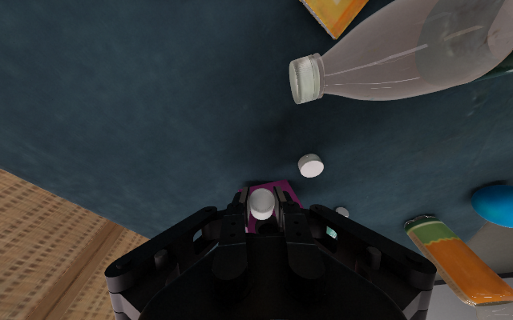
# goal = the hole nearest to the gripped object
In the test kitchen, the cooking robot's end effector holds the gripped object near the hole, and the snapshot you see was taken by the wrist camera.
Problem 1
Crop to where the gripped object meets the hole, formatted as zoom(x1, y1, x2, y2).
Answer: zoom(220, 160, 320, 260)
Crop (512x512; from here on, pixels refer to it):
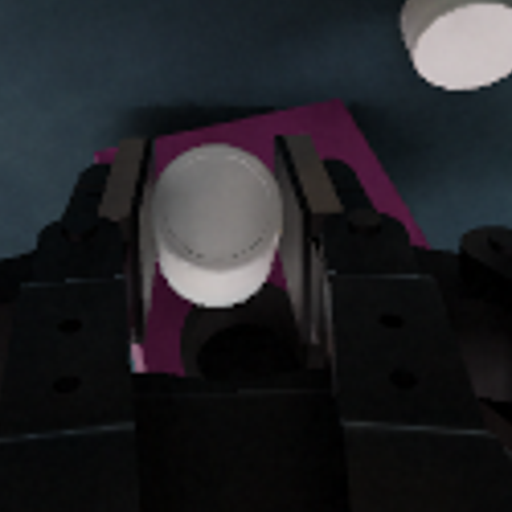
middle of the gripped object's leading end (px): [215, 245]
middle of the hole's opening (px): [250, 344]
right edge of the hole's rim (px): [309, 349]
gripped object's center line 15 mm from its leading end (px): [216, 222]
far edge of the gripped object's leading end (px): [219, 189]
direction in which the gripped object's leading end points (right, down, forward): [0.02, 0.57, 0.82]
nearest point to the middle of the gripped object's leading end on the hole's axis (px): [255, 286]
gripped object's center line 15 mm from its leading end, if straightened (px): [216, 202]
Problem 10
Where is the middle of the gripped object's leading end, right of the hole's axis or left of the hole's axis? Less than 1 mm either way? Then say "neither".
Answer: left
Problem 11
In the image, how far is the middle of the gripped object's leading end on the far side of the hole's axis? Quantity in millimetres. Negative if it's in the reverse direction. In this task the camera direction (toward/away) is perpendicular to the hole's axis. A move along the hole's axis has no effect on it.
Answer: 8.8
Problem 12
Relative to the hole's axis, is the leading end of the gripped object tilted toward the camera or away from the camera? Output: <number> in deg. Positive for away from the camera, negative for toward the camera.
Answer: 16.7
